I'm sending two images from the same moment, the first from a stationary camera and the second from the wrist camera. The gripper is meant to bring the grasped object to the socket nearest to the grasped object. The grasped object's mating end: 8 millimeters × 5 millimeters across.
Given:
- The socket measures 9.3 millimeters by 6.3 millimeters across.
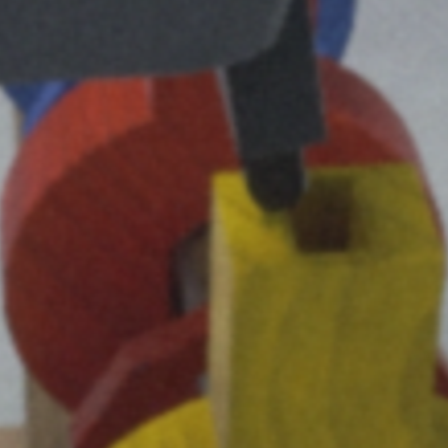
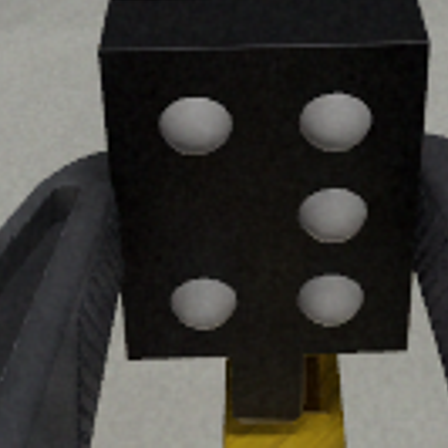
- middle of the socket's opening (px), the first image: (327, 213)
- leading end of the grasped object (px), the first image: (275, 191)
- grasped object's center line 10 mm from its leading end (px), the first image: (260, 98)
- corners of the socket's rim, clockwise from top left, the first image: (277, 181), (357, 177), (378, 245), (295, 251)
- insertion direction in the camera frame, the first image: [-0.01, 0.83, 0.56]
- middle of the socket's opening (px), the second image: (282, 377)
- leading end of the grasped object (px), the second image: (267, 408)
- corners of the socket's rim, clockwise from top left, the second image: (242, 347), (321, 346), (326, 408), (240, 410)
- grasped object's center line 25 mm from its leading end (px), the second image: (266, 257)
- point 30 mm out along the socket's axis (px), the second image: (278, 161)
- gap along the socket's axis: 1.2 mm
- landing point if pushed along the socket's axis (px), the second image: (267, 416)
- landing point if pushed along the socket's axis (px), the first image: (274, 203)

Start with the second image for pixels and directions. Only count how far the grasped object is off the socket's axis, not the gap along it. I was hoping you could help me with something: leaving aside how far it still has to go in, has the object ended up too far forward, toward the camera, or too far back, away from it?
forward

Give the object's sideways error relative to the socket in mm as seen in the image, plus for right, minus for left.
-1.9 mm

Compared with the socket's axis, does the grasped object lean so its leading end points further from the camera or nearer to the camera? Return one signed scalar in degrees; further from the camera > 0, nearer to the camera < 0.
9

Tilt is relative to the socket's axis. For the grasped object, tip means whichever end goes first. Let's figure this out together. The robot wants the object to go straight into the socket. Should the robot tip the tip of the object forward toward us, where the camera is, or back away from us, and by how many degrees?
Forward toward us, 9 degrees.

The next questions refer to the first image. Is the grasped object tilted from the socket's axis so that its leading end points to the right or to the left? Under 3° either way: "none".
right

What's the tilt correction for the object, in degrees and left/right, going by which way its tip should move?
9° left
